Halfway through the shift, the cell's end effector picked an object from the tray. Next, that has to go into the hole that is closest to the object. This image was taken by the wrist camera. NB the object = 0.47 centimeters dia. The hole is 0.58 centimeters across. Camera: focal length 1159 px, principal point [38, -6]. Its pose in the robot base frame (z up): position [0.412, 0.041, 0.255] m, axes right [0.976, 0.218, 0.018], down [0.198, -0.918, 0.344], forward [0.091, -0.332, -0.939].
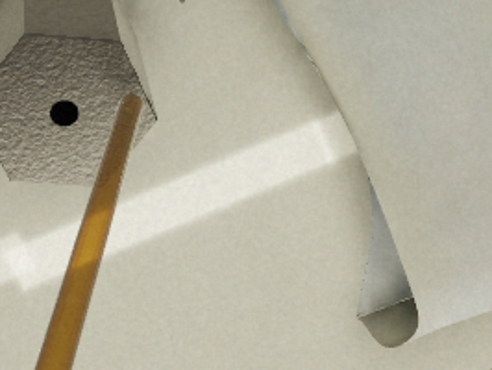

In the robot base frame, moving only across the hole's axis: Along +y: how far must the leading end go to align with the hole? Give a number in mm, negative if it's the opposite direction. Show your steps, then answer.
Move right ≈ -13.5 mm, along [0.93, 0.36, 0.00]
Move farther from the camera ≈ 2.0 mm, along [0.36, -0.93, 0.00]
y: -13.5 × 0.36 + 2.0 × -0.93 = -6.7 mm
Answer: -6.7
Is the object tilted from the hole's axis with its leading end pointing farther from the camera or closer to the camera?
farther
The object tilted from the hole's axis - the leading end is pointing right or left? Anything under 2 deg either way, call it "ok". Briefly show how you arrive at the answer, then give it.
Leading end at [131, 103]
50 mm back along its center line: [92, 237]
If it were straight, that would be at [162, 242]
The difference has a component of 68.1 px left
At about 6.44 px/mm, that's 68.1 / 6.44 = 10.6 mm
Its tail end leans asin(10.6 / 50) = 12° that way, so its leading end points right
Answer: right
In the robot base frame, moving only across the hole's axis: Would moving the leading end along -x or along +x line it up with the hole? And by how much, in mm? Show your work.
Move right ≈ -13.5 mm, along [0.93, 0.36, 0.00]
Move farther from the camera ≈ 2.0 mm, along [0.36, -0.93, 0.00]
x: -13.5 × 0.93 + 2.0 × 0.36 = -11.8 mm
Answer: 11.8 mm -x
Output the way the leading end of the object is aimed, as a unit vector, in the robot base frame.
[0.21, 0.04, -0.98]
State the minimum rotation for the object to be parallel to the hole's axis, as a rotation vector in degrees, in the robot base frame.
[-2, 12, 0]
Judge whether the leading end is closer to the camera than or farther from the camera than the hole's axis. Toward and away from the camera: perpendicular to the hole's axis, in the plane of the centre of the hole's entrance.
closer
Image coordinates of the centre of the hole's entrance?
[64, 113]
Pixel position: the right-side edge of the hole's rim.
[78, 111]
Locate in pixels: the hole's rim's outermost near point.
[62, 100]
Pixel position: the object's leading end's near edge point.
[130, 91]
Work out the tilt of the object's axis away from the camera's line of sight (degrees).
26
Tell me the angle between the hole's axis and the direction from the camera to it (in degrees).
26
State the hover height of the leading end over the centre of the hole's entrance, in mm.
3.9
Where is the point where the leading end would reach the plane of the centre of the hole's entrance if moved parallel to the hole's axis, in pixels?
[130, 94]
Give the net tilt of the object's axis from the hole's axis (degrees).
12
